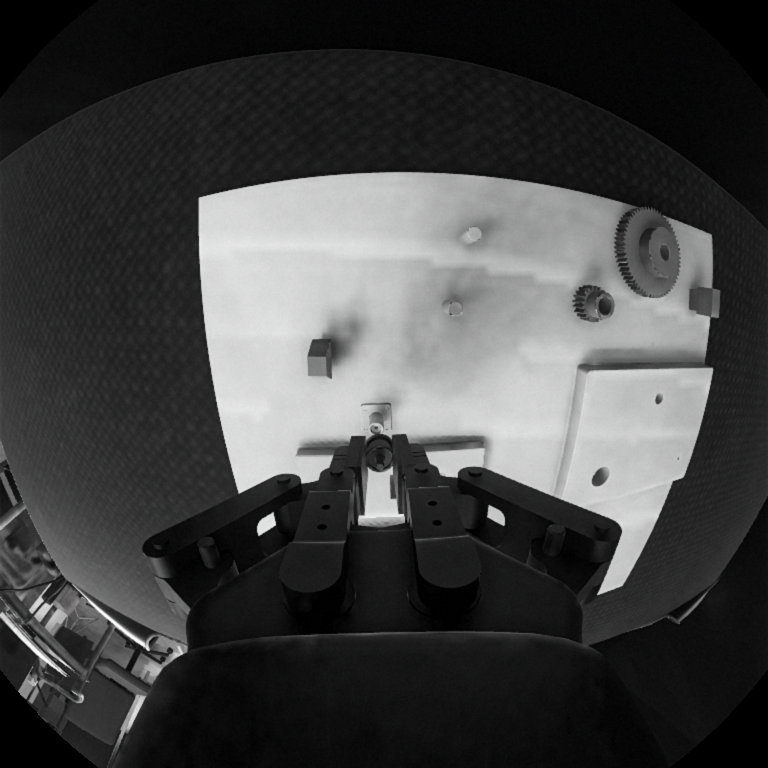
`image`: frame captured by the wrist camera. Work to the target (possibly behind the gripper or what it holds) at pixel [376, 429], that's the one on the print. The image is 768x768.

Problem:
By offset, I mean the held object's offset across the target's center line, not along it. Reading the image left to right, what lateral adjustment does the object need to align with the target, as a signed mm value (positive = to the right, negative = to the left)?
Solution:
-2 mm

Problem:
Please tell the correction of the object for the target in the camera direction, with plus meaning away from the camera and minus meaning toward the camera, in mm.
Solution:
-2 mm

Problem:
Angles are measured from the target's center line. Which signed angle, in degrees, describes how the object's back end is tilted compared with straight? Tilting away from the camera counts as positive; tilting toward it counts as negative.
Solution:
-4.3°
